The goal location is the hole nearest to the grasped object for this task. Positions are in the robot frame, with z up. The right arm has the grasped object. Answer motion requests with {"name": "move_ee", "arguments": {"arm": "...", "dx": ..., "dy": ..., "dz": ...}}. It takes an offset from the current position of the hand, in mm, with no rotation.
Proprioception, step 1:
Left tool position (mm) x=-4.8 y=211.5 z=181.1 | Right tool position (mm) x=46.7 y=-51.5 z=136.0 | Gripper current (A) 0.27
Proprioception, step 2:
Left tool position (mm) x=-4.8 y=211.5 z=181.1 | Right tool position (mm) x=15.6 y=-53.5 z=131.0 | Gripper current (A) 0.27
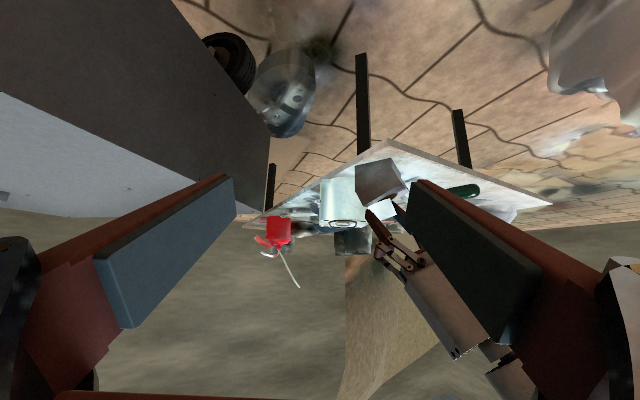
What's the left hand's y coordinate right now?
211.5

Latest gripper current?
0.27 A
